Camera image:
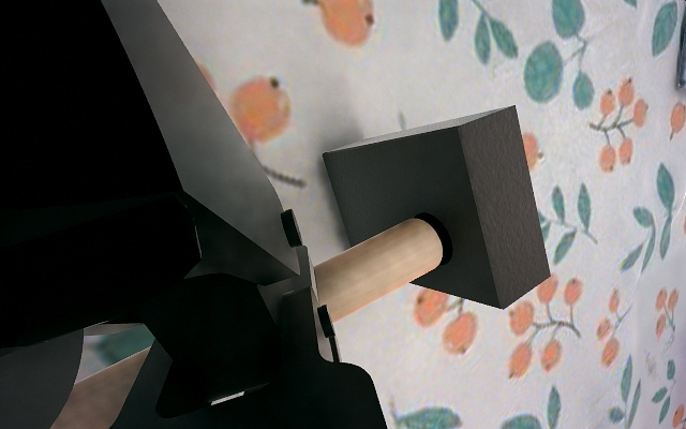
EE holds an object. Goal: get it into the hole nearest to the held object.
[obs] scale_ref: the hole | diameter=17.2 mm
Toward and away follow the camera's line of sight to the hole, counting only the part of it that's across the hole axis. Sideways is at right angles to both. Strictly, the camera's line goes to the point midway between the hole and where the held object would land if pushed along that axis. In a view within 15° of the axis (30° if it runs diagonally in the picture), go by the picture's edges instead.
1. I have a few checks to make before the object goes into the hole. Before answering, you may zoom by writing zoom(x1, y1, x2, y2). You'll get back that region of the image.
zoom(330, 140, 540, 350)
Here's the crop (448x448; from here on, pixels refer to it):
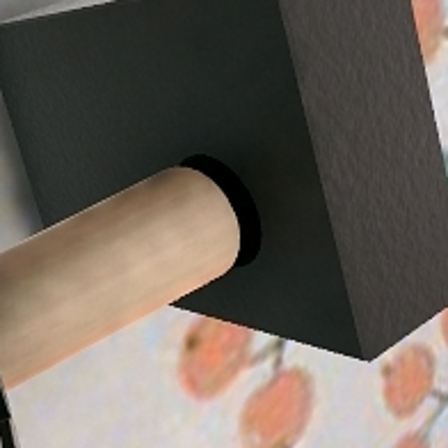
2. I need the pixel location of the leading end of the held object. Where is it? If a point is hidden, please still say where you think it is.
(215, 210)
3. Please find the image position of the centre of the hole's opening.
(215, 211)
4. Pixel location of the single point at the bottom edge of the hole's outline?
(245, 265)
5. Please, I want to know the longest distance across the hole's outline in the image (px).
123 px
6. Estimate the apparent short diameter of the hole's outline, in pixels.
72 px
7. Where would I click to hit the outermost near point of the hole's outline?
(249, 193)
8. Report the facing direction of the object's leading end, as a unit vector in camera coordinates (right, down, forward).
[0.85, -0.37, 0.38]
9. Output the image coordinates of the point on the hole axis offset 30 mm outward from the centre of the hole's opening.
(44, 301)
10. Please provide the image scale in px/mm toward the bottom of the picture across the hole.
7.1
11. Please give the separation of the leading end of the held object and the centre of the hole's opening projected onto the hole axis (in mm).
2 mm
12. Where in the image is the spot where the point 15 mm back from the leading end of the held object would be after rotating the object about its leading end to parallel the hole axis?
(131, 254)
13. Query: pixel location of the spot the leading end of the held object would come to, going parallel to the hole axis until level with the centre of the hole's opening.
(227, 203)
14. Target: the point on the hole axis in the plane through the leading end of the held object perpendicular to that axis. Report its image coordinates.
(203, 217)
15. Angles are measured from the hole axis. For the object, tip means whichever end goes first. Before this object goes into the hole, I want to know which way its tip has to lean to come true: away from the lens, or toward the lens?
Away from the lens
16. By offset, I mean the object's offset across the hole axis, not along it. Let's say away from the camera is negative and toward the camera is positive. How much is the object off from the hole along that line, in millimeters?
+3 mm
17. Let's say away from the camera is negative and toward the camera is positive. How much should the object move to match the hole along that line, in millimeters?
-3 mm
